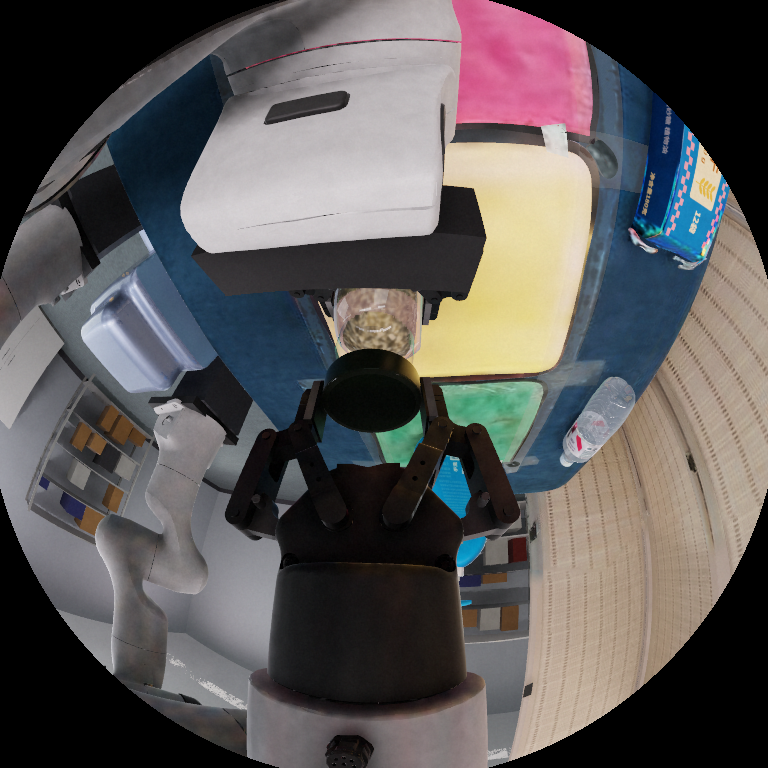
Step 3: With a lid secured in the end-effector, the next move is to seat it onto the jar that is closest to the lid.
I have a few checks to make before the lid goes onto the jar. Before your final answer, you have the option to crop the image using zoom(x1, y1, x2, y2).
zoom(280, 310, 440, 470)
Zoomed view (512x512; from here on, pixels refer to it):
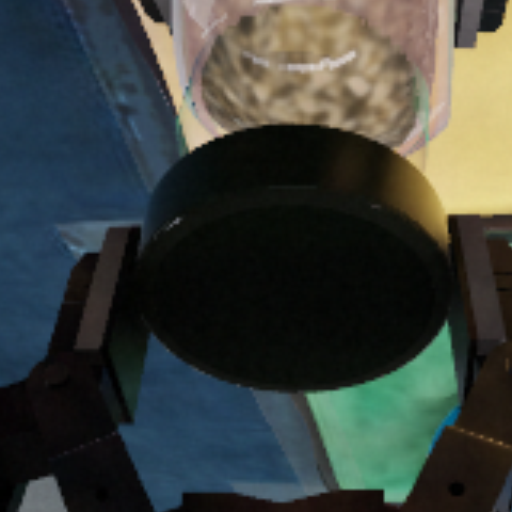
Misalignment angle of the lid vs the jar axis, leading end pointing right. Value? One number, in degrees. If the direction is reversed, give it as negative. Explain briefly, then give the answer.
Leading end at (295, 240)
10 mm back along its center line: (294, 275)
If it were straight, that would be at (289, 277)
The difference has a component of 4.5 px right
At about 4.86 px/mm, that's 4.5 / 4.86 = 0.9 mm
Its rear end leans asin(0.9 / 10) = 5° that way, so its leading end points left
=> -5
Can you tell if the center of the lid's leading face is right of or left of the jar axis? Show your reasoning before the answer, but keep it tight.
Leading end at (295, 240), jar at (304, 119)
Gap along the axis ≈ 38.3 mm
Pushed straight on, it lands at (314, 120)
Its miss has a component of 10.1 px right
Scale that way ≈ 4.12 px/mm
Offset = 10.1 / 4.12 = 2.5 mm
=> right
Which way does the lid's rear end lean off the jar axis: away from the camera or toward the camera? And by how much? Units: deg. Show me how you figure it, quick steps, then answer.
If it were straight, the lid would be seen about 50° from end-on
It's seen about 46° from end-on
Its rear end leans 50 - 46 = 4° toward the camera, so its leading end points away from the camera
=> toward, 4°
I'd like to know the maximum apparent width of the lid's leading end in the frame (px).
303 px
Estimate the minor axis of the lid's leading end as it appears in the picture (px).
211 px
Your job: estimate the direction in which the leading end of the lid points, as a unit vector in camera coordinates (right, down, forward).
[-0.01, -0.72, 0.69]
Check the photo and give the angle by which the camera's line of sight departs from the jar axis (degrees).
43°
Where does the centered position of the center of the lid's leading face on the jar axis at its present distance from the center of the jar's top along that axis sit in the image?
(283, 240)
